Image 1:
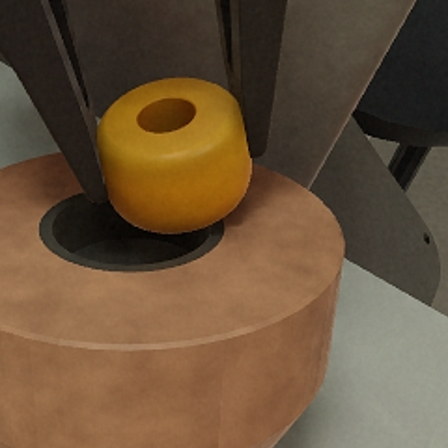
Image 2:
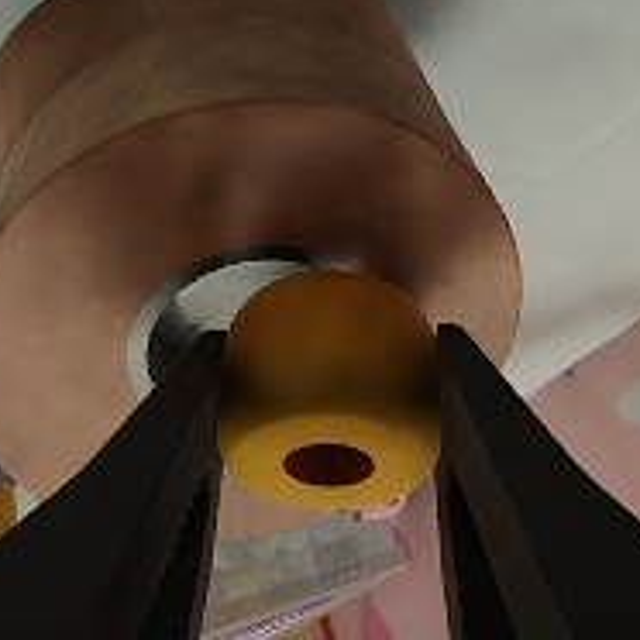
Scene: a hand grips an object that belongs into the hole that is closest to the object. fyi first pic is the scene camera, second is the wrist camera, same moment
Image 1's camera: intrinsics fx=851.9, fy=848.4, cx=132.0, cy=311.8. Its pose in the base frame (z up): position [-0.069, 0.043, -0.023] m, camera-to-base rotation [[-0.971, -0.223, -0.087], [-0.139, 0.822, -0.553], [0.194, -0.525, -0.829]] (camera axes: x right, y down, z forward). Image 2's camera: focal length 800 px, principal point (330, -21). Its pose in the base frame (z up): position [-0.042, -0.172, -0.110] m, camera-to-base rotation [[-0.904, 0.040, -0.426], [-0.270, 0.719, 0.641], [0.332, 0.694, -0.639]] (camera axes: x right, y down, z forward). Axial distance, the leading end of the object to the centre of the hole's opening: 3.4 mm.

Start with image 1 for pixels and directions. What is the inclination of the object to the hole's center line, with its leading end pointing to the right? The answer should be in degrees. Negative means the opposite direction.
10.0

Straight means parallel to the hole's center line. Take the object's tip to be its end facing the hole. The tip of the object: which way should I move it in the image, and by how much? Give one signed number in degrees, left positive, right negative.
10.0°

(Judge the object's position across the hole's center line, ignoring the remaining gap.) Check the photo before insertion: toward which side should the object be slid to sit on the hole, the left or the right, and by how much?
The left, 9.5 mm

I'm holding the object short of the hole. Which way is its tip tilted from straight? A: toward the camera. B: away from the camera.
B

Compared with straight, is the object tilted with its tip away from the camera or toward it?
It's tilted with its tip away from the camera.

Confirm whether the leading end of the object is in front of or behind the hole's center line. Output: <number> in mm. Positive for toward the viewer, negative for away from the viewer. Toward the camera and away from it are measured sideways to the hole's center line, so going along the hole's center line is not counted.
-7.2

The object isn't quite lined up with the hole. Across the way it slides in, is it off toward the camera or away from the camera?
away
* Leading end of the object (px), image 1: (181, 192)
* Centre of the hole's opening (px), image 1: (131, 225)
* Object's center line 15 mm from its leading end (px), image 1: (169, 130)
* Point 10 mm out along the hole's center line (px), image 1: (131, 176)
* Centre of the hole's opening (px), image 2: (256, 347)
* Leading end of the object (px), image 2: (331, 321)
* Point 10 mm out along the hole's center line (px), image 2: (263, 408)
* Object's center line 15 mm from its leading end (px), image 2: (329, 435)
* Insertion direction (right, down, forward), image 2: [-0.18, -0.36, 0.92]
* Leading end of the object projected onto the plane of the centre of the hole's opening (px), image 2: (327, 303)
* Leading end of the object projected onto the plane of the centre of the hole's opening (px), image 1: (180, 208)
